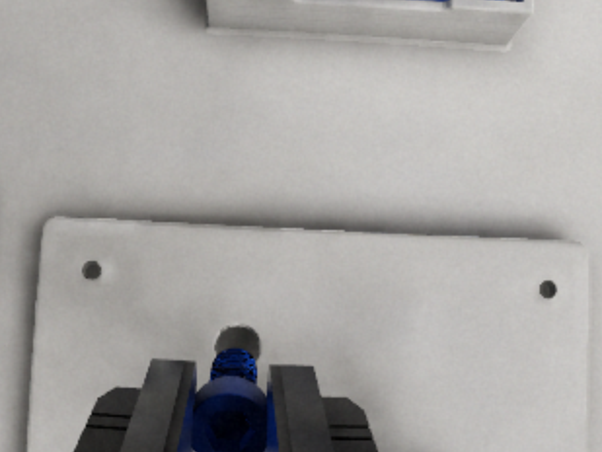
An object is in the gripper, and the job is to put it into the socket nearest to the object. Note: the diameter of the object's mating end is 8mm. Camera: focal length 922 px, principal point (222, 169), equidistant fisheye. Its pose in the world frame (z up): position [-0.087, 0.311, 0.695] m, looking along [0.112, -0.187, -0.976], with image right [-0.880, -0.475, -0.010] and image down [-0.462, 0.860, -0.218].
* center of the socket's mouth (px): (237, 346)
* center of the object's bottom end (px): (234, 368)
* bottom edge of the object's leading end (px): (234, 389)
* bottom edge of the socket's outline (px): (237, 370)
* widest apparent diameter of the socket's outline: 47 px
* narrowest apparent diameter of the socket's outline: 46 px
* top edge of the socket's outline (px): (237, 323)
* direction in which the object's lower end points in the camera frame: [0.04, -0.13, 0.99]
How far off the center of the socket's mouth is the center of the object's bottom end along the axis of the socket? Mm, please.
Can't tell exactly when looking along the axis: about 0 to 15 mm. A look from the side would help.
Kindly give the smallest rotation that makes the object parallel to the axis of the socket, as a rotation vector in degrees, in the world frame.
[19, 8, 0]
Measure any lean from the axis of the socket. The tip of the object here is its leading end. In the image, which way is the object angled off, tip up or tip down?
Tip up
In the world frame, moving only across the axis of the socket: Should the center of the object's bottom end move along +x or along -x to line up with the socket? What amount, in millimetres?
+x, 1.5 mm
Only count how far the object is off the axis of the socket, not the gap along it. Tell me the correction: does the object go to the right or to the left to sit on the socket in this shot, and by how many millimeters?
To the right, 0.6 millimeters
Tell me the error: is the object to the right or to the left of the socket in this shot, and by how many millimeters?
To the left, 0.6 millimeters
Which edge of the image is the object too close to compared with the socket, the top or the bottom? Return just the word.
bottom
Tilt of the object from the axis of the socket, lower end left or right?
right
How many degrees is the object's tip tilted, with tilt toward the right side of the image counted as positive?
2°
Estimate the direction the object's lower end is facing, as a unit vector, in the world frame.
[0.14, -0.32, -0.94]
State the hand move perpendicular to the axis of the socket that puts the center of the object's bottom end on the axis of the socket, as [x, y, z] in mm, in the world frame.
[1.5, -4.0, 0.0]
